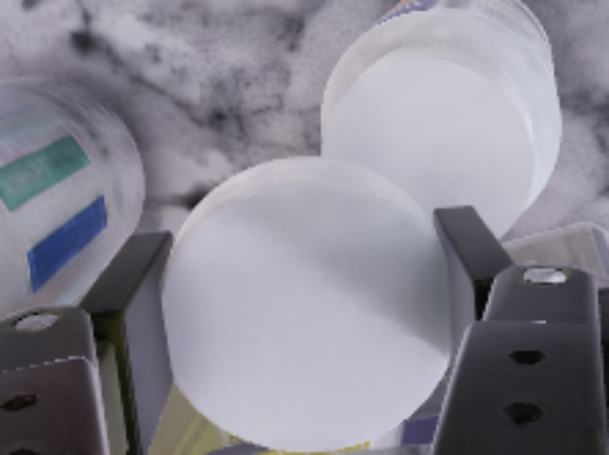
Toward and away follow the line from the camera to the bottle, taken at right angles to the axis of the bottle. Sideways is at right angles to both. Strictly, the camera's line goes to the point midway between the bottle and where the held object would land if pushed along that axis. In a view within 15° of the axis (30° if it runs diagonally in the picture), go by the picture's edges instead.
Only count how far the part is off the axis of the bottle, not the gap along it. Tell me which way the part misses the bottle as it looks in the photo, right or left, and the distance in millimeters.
Left, 9.4 millimeters
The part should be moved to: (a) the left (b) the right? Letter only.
b
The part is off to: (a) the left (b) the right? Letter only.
a
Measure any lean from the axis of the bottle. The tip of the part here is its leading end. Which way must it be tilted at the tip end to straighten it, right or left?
right
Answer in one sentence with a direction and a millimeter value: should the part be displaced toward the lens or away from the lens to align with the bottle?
It should be displaced 18.5 mm toward the lens.
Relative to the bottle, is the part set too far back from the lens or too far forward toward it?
Too far back from the lens, 18.5 mm.
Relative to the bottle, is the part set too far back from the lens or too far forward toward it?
Too far back from the lens, 18.5 mm.
